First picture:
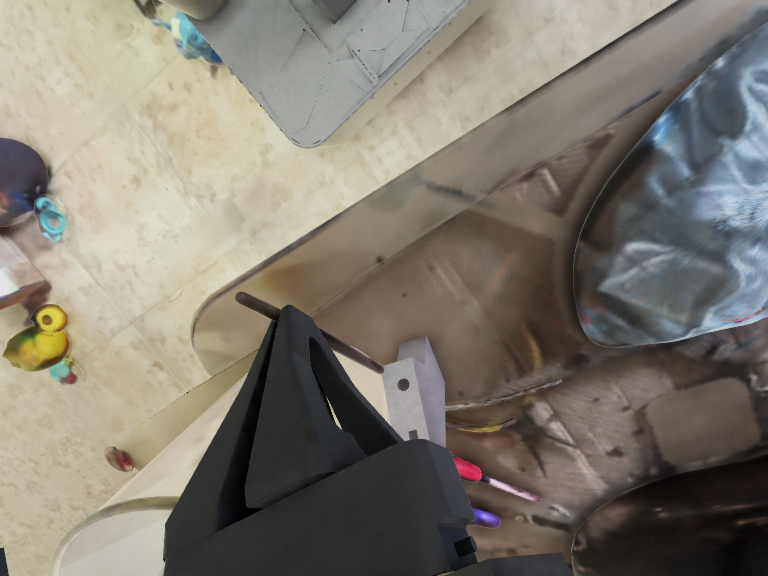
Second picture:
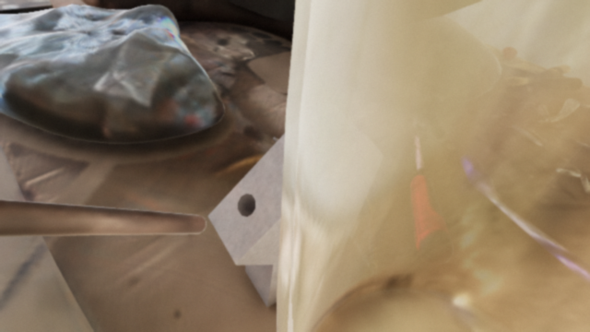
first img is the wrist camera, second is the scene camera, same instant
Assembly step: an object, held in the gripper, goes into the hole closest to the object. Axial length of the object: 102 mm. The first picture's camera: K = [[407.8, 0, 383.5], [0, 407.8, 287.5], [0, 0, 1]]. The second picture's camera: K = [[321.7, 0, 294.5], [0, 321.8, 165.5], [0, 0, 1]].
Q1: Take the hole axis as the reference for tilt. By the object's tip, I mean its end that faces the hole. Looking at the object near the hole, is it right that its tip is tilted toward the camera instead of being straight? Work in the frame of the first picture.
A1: Yes
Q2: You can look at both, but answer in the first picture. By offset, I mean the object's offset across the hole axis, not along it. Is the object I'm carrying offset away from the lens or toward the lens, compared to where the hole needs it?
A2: It's offset away from the lens.
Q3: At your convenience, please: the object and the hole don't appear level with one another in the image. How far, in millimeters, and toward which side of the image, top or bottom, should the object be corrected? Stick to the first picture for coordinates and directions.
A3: Toward the bottom, 2.0 mm
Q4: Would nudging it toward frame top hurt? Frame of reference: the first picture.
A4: Yes
